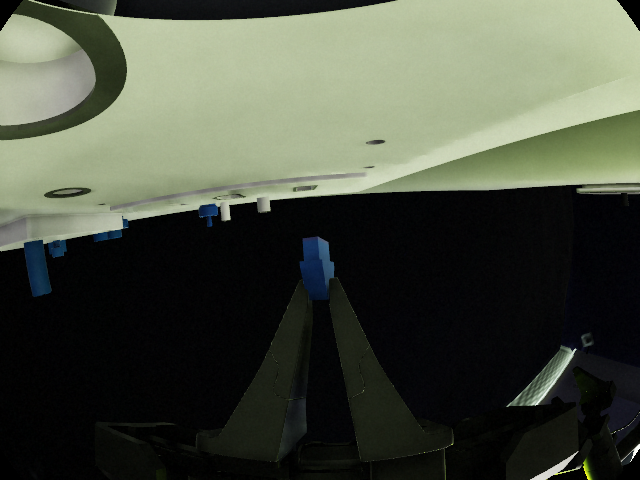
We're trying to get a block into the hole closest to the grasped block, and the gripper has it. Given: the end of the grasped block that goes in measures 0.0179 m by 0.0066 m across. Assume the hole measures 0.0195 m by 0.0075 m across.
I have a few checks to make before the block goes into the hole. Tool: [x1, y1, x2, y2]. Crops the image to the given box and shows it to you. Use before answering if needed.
[210, 140, 390, 320]
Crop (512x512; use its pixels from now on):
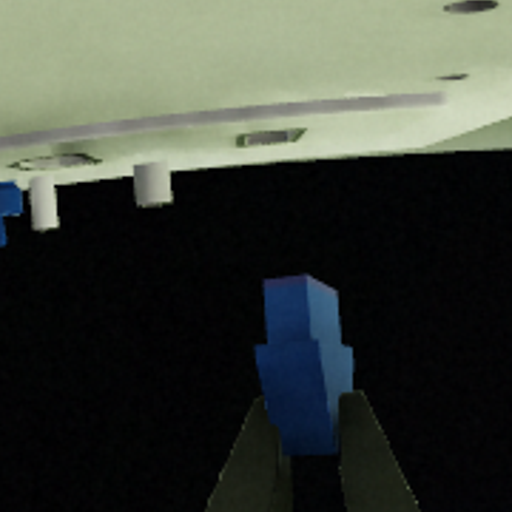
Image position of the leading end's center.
(302, 285)
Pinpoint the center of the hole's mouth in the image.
(269, 138)
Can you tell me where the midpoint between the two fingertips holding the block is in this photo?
(317, 400)
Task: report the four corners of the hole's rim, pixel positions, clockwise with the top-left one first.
(248, 134), (296, 130), (287, 142), (246, 146)
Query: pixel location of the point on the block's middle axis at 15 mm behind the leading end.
(309, 382)
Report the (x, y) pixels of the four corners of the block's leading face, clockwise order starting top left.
(262, 280), (306, 274), (336, 290), (298, 295)
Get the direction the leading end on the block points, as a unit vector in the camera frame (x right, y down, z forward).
[-0.08, -0.98, 0.16]
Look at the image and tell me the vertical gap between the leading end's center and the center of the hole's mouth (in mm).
24.2 mm
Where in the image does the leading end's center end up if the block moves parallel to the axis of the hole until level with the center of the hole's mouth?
(286, 129)
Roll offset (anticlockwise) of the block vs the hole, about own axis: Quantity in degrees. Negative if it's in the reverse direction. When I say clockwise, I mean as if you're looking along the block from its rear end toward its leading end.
+21
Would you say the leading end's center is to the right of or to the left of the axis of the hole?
right
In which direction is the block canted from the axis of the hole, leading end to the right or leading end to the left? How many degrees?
right, 1°
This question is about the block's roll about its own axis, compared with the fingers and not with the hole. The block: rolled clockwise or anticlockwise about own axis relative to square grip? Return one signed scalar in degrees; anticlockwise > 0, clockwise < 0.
+12
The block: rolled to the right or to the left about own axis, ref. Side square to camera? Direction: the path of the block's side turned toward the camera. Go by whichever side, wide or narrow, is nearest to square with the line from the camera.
left
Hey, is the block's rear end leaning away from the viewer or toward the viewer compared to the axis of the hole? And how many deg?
toward, 15°
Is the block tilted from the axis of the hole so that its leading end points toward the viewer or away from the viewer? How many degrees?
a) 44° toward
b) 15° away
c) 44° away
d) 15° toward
b
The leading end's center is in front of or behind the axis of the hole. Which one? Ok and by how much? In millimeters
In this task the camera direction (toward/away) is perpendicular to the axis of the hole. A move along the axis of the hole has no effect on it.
Can't tell exactly from this view: somewhere between 20.0 mm in front and 1.0 mm behind. I'd look again from closer, or from another side.
